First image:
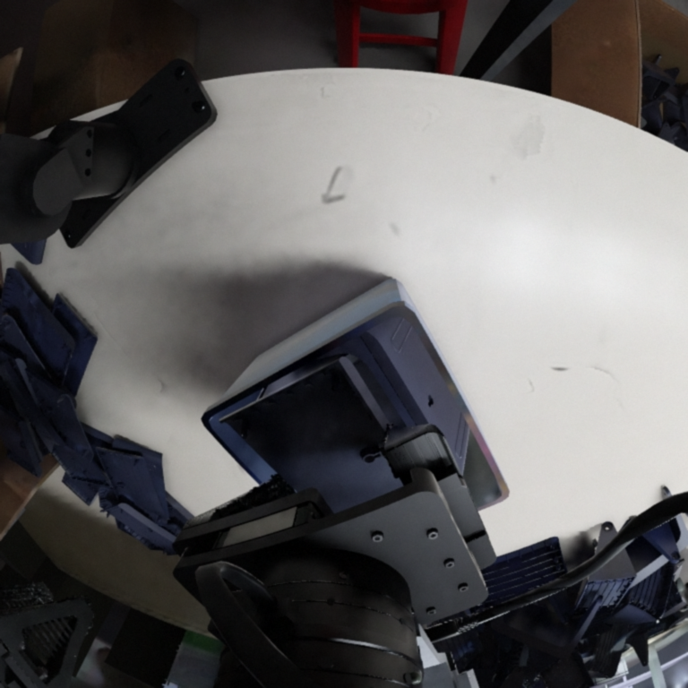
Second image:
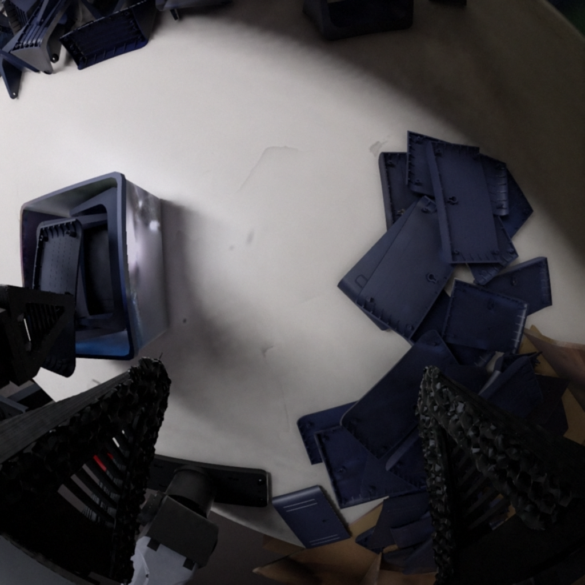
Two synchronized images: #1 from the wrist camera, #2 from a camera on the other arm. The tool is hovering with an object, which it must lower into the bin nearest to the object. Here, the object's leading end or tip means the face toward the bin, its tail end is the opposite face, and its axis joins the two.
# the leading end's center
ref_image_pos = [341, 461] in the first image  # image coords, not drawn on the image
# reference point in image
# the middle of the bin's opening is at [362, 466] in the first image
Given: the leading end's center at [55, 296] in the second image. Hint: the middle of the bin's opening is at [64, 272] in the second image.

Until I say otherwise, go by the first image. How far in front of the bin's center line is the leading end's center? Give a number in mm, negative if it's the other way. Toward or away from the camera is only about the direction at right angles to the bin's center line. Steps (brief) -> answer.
The first image: leading end at [341, 461], bin at [362, 466]
The second image: leading end at [55, 296], bin at [64, 272]
Let g be the gap along the axis, d the offset away from the first image's camera, and s the offset to the right in the first image
s ≈ -13.3 mm
In the first image it looks -1.7 mm out along the axis: 0.71 g + 0.71 d + 0.03 s = -1.7
In the second image it looks 10.5 mm out along the axis: 0.72 g - 0.4 d + 0.57 s = 10.5
Solving: g = 15.5 mm, d = -17.3 mm
Answer: 17.3

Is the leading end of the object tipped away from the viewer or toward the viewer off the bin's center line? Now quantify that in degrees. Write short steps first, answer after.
If it were straight, the object would be seen about 45° from end-on
It's seen about 48° from end-on
Its tail end leans 48 - 45 = 3° away from the viewer, so its leading end points toward the viewer
Answer: Toward, 3°

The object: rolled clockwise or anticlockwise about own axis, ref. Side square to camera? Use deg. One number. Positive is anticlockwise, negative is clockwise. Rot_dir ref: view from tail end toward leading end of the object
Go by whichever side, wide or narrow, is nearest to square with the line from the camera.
22

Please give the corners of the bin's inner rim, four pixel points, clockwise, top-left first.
[204, 418], [403, 310], [505, 495], [337, 549]

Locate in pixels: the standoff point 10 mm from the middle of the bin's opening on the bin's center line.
[361, 477]

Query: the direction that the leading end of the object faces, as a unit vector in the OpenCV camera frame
[-0.11, -0.47, 0.87]

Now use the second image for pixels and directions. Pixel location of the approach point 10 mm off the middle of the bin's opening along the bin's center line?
[57, 273]

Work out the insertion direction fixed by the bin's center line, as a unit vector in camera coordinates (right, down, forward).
[0.02, -0.10, 0.99]

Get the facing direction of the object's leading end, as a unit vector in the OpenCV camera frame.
[0.19, 0.06, 0.98]

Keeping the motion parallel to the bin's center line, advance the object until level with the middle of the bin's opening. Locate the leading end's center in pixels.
[66, 295]

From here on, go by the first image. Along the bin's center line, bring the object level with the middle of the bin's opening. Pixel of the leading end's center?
[344, 444]

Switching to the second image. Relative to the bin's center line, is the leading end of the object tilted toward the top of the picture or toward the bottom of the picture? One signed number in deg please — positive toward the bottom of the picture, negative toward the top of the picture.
10

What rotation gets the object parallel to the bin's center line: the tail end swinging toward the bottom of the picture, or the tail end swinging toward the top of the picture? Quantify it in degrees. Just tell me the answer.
Down, 10°
